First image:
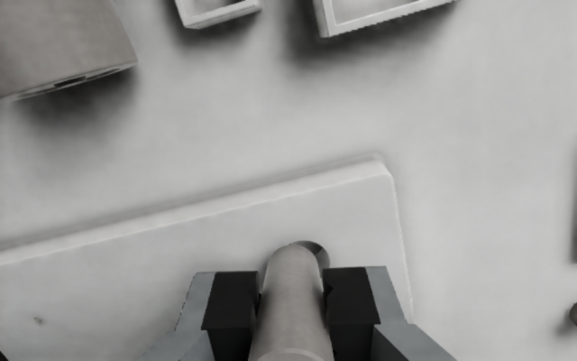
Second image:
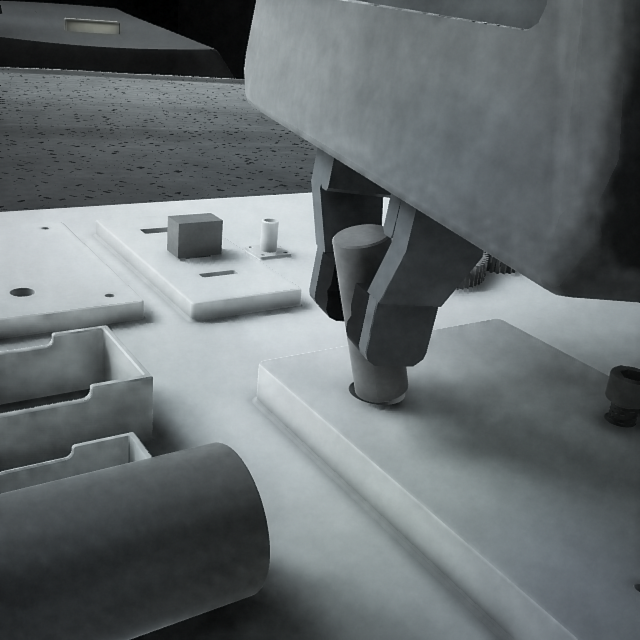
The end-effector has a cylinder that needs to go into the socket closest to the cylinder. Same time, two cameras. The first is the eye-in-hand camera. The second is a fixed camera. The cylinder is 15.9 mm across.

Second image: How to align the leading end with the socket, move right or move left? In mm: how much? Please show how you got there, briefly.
Leading end at (381, 388), socket at (376, 390)
Gap along the axis ≈ 2.6 mm
Pushed straight in, it lands at (380, 396)
Its miss has a component of 4.5 px right
Scale that way ≈ 3.35 px/mm
Offset = 4.5 / 3.35 = 1.3 mm
Answer: left, 1.3 mm

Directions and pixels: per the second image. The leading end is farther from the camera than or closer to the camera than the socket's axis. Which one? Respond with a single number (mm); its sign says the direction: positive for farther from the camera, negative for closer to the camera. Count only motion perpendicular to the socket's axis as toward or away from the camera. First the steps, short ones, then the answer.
The second image: leading end at (381, 388), socket at (376, 390)
The first image: leading end at (292, 268), socket at (303, 263)
Let g be the gap along the axis, d the offset away from the second image's camera, and s the offset to the right in the second image
s ≈ 1.3 mm
In the second image it looks 0.9 mm out along the axis: 0.89 g + 0.45 d = 0.9
In the first image it looks -3.4 mm across the axis (right is positive): 0.88 d - 0.47 s = -3.4
Solving: g = 2.6 mm, d = -3.2 mm
Answer: -3.2

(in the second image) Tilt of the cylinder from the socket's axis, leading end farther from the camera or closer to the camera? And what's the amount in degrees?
farther, 7 degrees

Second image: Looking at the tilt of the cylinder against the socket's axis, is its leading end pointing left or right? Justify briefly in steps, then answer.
Leading end at (381, 388)
30 mm back along its center line: (369, 298)
If it were straight, that would be at (394, 294)
The difference has a component of 23.8 px left
At about 3.56 px/mm, that's 23.8 / 3.56 = 6.7 mm
Its tail end leans asin(6.7 / 30) = 13° that way, so its leading end points right
Answer: right
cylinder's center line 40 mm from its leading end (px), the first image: (291, 355)
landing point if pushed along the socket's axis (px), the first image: (292, 263)

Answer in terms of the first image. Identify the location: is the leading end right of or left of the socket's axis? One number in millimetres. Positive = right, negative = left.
-3.4

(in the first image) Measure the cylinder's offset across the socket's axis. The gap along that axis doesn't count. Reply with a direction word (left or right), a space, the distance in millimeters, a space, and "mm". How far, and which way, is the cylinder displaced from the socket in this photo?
left 3.4 mm
